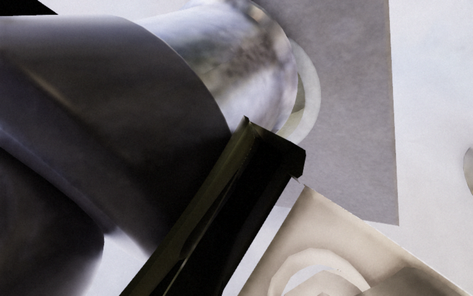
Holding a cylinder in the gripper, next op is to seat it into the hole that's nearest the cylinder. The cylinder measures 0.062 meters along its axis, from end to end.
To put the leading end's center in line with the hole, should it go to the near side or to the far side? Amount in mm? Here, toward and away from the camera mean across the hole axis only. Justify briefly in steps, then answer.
Leading end at [220, 85], hole at [246, 101]
Gap along the axis ≈ 17.6 mm
Pushed straight in, it lands at [249, 67]
Its miss has a component of 21.8 px to the near side
Scale that way ≈ 2.34 px/mm
Offset = 21.8 / 2.34 = 9.3 mm
=> 9.3 mm to the far side
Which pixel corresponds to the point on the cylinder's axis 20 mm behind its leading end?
[168, 118]
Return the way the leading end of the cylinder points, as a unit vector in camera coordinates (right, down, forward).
[0.50, -0.56, 0.66]
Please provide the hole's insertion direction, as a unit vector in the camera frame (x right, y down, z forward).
[0.50, -0.56, 0.66]
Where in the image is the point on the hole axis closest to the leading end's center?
[220, 123]
